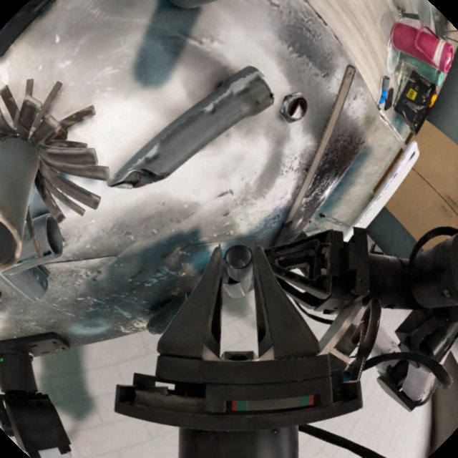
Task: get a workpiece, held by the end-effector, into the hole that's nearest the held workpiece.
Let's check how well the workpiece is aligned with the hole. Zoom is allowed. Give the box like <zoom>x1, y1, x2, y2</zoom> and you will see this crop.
<zoom>180, 220, 280, 320</zoom>
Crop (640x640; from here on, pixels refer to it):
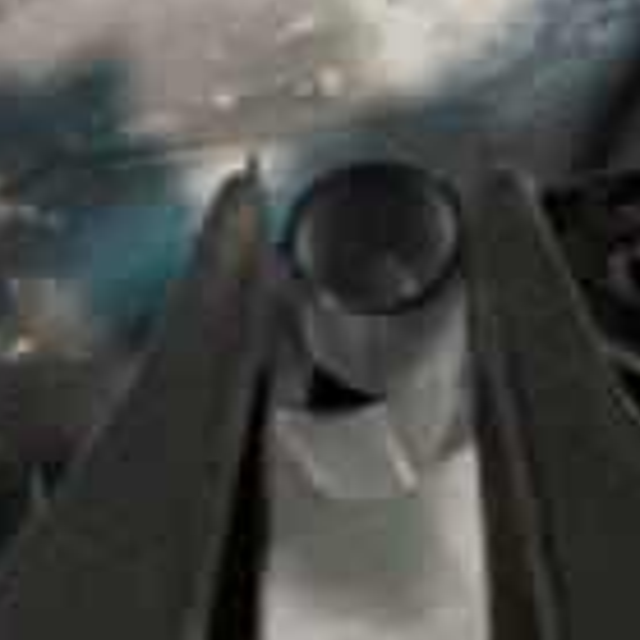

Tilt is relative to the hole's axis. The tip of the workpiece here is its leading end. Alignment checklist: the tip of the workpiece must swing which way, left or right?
right

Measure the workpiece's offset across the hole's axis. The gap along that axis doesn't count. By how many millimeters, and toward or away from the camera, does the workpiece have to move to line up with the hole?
7.5 mm away from the camera.
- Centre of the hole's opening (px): (330, 320)
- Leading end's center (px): (385, 320)
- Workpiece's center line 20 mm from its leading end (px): (376, 249)
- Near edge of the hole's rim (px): (361, 403)
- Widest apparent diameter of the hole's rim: 186 px
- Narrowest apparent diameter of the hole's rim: 170 px
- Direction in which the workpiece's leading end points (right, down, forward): [0.09, 0.55, 0.83]
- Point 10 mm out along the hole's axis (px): (318, 293)
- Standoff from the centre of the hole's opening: 12.7 mm
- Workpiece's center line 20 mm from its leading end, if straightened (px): (364, 257)
